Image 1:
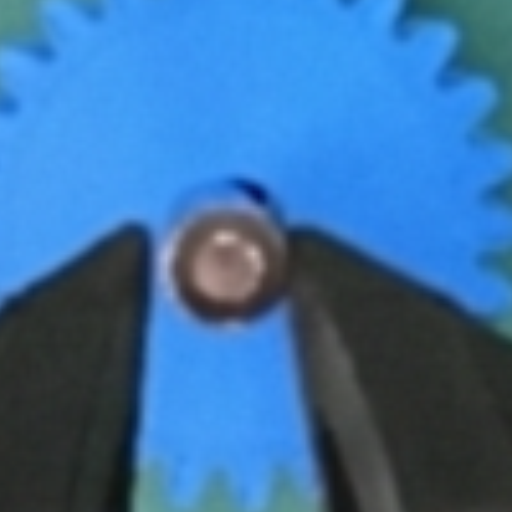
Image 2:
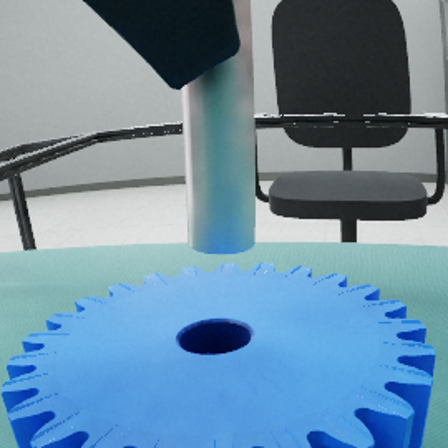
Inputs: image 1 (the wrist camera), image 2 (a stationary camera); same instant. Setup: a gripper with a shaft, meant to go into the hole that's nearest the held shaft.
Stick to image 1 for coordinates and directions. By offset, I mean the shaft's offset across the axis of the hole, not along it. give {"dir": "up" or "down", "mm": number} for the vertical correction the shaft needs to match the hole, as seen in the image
{"dir": "down", "mm": 2.9}
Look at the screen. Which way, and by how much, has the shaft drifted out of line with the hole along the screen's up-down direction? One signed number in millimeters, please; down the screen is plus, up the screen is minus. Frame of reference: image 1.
-2.9 mm
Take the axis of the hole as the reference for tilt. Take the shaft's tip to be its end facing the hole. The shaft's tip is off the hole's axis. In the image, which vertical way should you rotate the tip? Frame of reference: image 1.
Up
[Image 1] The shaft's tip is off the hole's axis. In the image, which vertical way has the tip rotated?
Down
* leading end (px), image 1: (212, 228)
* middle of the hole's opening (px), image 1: (235, 230)
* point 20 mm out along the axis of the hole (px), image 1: (239, 255)
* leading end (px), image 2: (221, 244)
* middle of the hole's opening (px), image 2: (214, 335)
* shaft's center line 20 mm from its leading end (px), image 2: (219, 133)
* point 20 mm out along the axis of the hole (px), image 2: (204, 232)
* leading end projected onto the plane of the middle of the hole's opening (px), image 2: (228, 326)
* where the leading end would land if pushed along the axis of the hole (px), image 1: (211, 209)
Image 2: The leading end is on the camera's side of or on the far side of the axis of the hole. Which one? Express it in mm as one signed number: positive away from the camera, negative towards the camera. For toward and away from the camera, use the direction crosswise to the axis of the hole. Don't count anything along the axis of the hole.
3.3
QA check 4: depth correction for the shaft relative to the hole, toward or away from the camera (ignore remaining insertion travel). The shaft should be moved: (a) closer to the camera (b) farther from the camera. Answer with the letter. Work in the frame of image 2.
a
